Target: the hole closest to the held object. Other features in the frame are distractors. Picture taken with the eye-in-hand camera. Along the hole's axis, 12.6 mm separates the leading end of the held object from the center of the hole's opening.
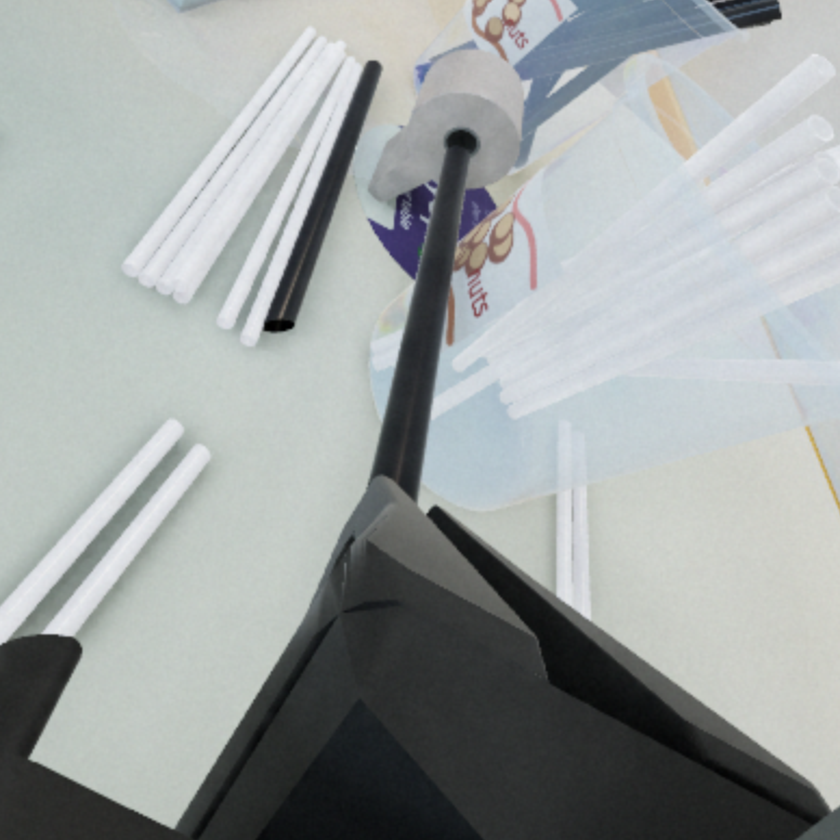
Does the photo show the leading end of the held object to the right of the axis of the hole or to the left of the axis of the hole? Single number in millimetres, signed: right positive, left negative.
-1

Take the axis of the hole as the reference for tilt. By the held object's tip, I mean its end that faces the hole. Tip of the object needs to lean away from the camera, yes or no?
No

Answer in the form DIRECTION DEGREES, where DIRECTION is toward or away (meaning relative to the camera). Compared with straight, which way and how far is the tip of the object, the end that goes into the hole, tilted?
away 7
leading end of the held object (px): (457, 157)
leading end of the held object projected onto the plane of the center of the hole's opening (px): (460, 142)
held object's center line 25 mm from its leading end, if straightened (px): (449, 189)
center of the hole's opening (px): (461, 143)
